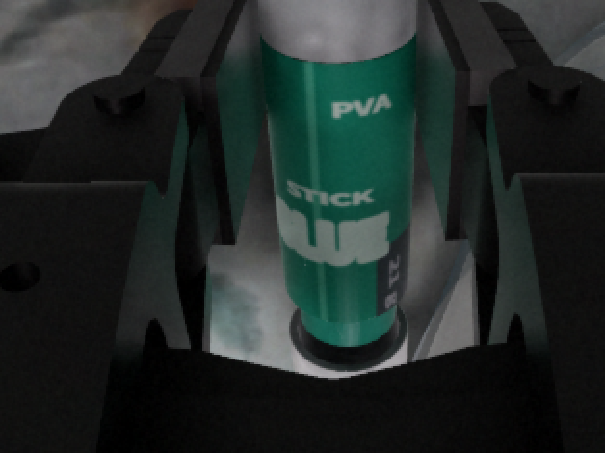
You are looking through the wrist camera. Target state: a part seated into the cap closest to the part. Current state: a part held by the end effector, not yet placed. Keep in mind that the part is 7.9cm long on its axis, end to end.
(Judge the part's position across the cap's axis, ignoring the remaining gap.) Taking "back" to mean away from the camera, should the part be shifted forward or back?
forward
